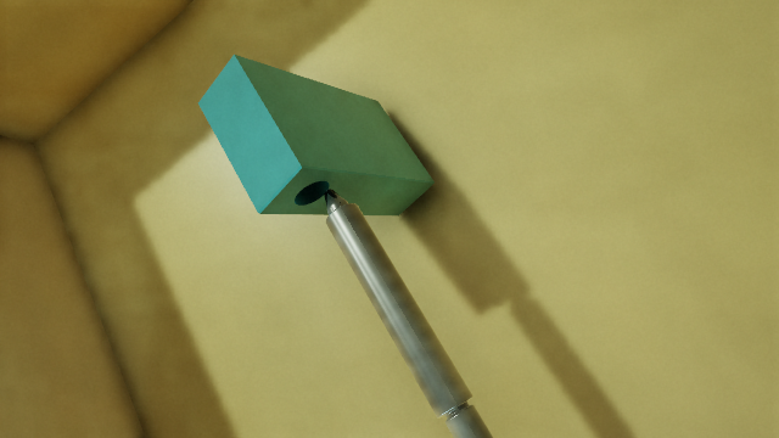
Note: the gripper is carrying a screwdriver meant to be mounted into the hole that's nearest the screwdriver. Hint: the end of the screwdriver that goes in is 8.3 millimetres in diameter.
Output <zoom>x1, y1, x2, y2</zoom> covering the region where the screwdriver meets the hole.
<zoom>260, 110, 430, 280</zoom>
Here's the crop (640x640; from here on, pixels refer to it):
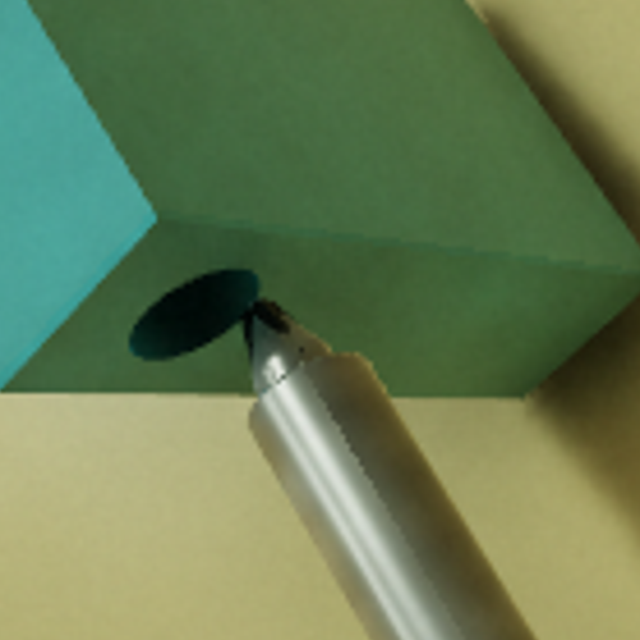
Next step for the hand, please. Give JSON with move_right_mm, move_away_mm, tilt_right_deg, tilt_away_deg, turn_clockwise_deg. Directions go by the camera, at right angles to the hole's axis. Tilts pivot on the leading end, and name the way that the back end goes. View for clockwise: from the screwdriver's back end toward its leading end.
{"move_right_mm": -3.5, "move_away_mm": 2.2, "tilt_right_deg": 1, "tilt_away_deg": 1, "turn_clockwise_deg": 0}
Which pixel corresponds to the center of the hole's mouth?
(195, 315)
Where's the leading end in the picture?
(253, 303)
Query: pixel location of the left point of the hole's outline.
(131, 352)
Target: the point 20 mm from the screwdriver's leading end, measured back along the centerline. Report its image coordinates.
(411, 567)
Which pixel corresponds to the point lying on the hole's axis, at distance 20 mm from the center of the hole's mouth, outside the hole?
(350, 574)
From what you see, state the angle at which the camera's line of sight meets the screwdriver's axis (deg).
63 degrees
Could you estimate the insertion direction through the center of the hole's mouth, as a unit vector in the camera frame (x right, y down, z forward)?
[-0.51, -0.79, 0.33]
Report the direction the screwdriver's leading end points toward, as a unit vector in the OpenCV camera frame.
[-0.50, -0.79, 0.36]
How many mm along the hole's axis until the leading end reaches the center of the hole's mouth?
2.4 mm
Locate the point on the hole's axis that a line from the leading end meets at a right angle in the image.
(212, 344)
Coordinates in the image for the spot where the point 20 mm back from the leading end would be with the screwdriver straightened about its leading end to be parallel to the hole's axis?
(415, 567)
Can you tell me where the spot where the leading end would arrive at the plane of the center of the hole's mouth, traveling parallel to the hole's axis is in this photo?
(235, 273)
